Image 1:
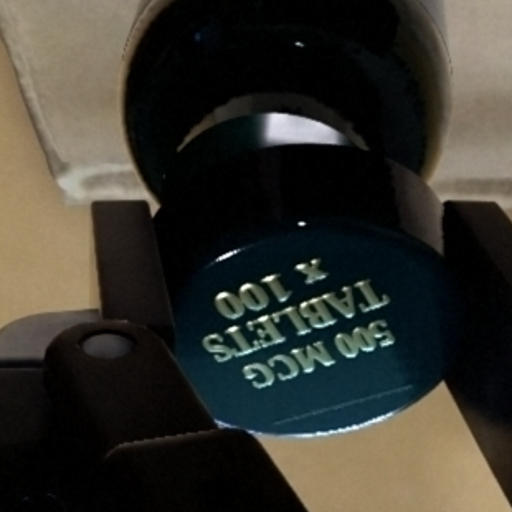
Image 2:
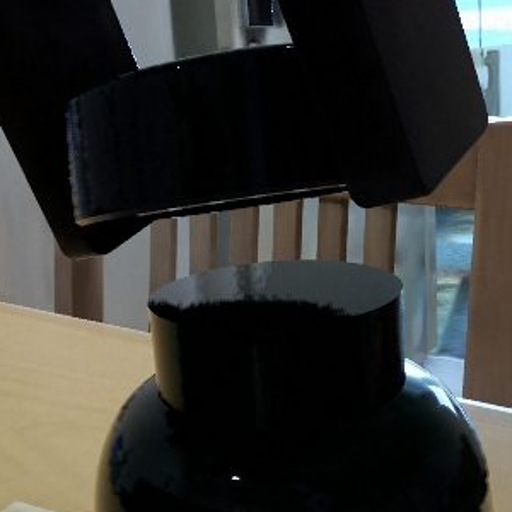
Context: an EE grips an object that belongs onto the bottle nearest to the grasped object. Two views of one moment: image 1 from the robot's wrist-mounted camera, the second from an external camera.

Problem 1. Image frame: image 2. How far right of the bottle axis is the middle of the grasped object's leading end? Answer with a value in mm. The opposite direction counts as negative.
-3
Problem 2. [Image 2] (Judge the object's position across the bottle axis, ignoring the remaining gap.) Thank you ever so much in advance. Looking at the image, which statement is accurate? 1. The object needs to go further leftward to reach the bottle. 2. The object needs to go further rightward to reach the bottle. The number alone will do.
2
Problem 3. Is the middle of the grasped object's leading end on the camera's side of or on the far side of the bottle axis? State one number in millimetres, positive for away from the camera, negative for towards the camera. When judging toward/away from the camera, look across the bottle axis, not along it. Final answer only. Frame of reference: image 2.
2
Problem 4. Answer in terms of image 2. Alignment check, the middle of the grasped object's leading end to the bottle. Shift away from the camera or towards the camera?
towards
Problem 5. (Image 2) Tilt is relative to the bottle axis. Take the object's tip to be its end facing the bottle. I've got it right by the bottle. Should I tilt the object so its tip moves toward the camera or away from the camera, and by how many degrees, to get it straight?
Tip away from the camera, 10°
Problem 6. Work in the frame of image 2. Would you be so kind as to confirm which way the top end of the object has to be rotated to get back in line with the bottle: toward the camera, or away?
Toward
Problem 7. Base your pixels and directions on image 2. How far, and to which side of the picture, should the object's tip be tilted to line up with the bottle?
3° to the left
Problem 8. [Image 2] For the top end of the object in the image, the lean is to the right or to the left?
left
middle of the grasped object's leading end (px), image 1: (294, 258)
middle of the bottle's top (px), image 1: (272, 209)
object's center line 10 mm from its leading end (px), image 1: (303, 316)
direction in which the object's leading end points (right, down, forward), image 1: [0.01, -0.65, 0.76]
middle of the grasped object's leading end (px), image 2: (241, 204)
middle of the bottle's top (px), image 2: (272, 289)
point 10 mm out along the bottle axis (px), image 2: (265, 207)
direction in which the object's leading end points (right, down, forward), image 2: [0.14, 0.99, 0.07]
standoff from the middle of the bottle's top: 10 mm
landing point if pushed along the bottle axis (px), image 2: (248, 287)
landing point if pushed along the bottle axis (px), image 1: (297, 210)
